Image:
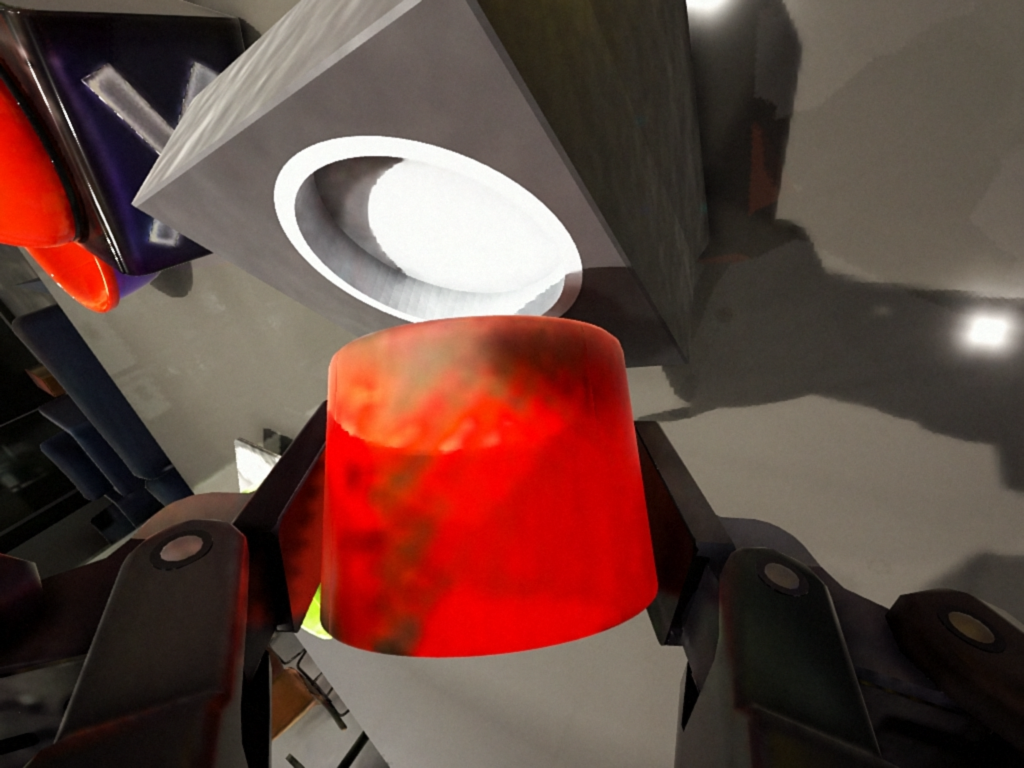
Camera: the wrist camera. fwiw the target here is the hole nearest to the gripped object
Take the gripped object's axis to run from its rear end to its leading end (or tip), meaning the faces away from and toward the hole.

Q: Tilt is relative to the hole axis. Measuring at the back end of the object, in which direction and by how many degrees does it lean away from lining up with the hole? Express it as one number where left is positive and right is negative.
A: -17°

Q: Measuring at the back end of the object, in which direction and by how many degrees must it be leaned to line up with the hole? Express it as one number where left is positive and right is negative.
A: +17°

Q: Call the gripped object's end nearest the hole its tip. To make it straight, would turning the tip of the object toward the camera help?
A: No

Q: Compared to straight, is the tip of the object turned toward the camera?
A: Yes

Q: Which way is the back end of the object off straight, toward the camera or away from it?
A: Away from the camera, by 7°.

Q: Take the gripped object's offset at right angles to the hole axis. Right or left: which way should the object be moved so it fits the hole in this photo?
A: left

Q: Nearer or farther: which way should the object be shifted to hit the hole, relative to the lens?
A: Farther

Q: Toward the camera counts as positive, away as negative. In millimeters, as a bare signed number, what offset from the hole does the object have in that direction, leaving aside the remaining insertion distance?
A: 4.9
